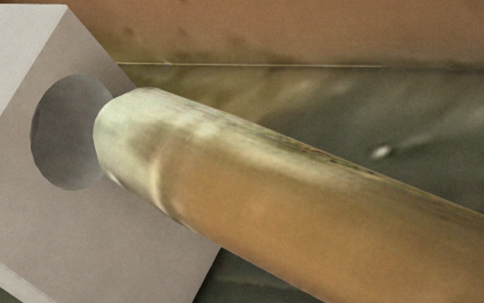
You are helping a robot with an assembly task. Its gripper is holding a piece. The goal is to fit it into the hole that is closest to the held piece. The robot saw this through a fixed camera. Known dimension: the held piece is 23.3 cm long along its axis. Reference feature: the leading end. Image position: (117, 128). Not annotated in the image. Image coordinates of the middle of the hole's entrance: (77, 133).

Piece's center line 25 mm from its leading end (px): (222, 176)
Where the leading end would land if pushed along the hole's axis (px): (74, 119)
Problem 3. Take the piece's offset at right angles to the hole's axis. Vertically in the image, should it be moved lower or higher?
Lower
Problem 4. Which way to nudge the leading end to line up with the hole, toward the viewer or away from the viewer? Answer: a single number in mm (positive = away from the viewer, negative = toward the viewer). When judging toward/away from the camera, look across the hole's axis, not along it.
2
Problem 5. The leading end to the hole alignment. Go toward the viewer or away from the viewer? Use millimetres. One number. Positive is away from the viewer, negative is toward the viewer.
2
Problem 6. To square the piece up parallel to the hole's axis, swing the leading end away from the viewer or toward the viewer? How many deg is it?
1° toward
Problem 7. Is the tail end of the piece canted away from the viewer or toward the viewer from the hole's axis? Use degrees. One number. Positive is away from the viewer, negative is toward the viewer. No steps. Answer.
-1
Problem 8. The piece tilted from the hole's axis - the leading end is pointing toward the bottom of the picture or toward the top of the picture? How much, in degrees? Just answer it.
10° up
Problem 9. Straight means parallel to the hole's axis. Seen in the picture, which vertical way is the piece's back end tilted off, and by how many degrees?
Down, 10°
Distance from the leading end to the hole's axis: 3 mm
